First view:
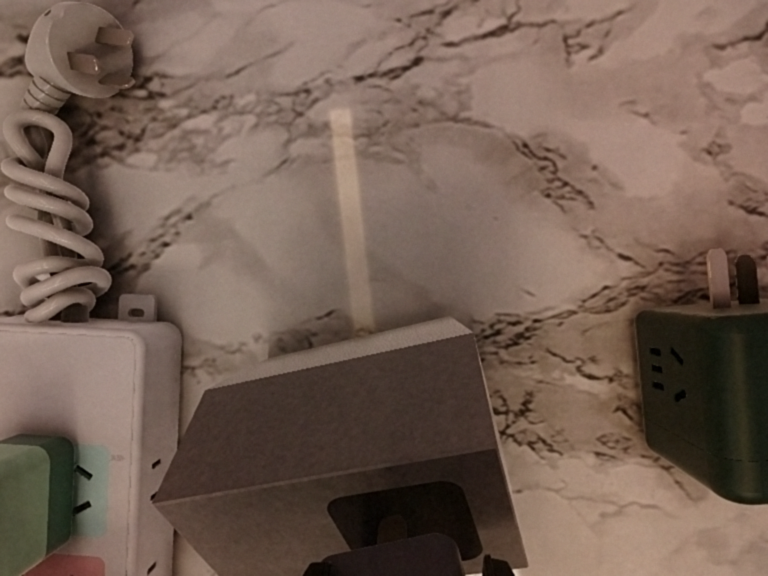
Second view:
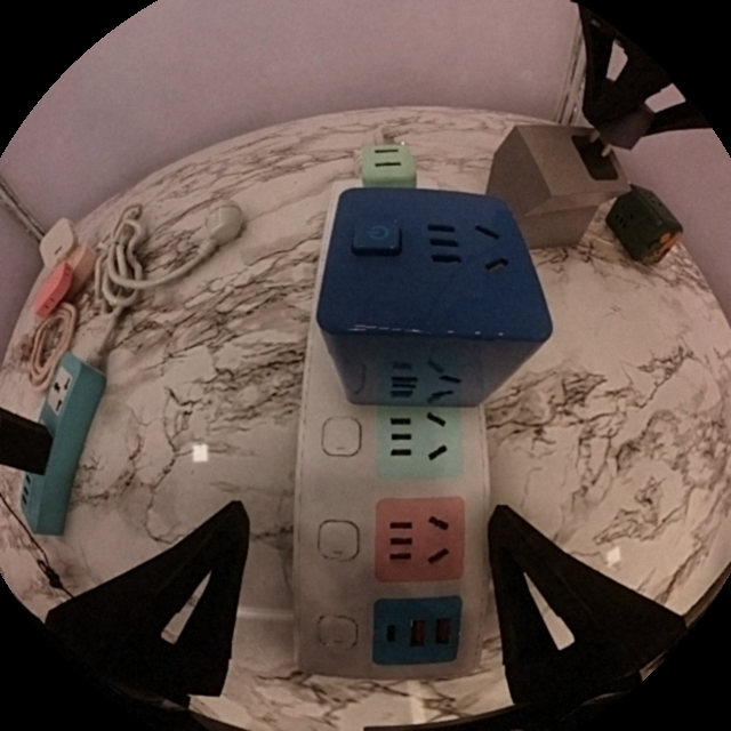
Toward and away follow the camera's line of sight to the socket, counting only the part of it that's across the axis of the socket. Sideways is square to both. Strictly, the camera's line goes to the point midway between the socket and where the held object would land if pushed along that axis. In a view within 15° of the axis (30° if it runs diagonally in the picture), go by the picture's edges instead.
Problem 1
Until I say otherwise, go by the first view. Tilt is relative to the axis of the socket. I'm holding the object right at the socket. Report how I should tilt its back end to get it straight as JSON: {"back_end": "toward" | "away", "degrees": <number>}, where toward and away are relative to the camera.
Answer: {"back_end": "away", "degrees": 18.1}
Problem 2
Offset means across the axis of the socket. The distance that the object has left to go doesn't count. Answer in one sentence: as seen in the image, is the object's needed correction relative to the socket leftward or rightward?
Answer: Its needed correction is rightward.
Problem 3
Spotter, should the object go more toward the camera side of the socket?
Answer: No
